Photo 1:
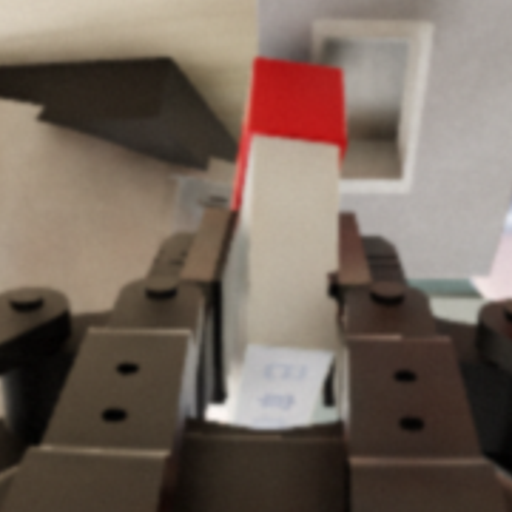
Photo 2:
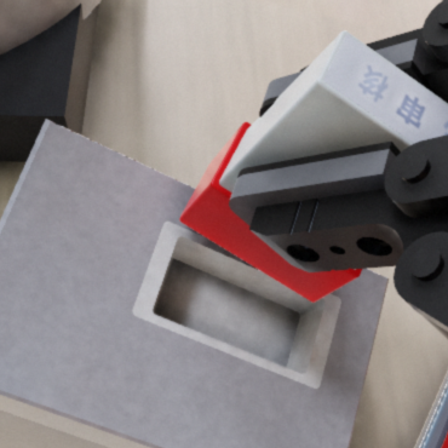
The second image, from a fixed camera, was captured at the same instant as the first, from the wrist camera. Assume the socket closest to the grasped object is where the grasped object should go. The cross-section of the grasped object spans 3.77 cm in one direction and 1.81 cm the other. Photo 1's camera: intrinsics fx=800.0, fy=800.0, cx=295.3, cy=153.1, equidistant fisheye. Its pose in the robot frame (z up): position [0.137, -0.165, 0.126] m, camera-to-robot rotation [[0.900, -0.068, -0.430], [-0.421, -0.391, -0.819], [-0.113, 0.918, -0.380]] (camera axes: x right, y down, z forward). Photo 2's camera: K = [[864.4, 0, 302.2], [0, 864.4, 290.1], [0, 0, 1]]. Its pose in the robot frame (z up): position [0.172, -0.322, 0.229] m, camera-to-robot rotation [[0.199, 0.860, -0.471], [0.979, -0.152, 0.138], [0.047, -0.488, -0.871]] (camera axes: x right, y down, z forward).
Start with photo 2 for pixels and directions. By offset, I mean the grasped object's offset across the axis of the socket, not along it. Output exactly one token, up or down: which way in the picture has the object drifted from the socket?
up
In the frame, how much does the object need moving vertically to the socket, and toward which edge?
17.3 mm, toward the bottom edge
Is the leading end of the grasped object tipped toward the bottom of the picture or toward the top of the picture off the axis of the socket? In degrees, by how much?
down, 1 degree
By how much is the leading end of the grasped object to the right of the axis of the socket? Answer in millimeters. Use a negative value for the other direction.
+2.9
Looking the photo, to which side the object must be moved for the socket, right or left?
Left
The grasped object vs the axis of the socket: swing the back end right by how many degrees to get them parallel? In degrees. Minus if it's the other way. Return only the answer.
+1
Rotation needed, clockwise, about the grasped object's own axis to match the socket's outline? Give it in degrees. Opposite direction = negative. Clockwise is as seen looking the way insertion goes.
-9
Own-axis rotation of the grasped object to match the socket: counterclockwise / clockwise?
counterclockwise
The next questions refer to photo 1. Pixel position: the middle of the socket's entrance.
(366, 113)
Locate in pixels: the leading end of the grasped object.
(284, 132)
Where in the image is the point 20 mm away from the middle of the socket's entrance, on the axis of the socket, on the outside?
(372, 177)
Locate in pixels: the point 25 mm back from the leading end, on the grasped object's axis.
(282, 218)
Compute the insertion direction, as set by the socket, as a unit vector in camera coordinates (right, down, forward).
[0.00, -0.67, 0.74]
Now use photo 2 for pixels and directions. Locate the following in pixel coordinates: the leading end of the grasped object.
(262, 232)
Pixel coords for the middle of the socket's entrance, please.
(243, 306)
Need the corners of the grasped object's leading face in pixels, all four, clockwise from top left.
(210, 160), (340, 243), (314, 304), (177, 220)
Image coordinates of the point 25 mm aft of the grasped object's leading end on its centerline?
(308, 194)
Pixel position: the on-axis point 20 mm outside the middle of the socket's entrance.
(278, 283)
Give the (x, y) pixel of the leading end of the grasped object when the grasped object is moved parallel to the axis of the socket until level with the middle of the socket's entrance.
(255, 238)
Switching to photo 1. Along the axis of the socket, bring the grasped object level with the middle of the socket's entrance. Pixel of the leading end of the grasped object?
(285, 119)
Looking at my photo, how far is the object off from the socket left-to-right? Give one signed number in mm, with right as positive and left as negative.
-17.5 mm
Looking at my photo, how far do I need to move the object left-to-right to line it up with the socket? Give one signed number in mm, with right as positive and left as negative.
+17.5 mm
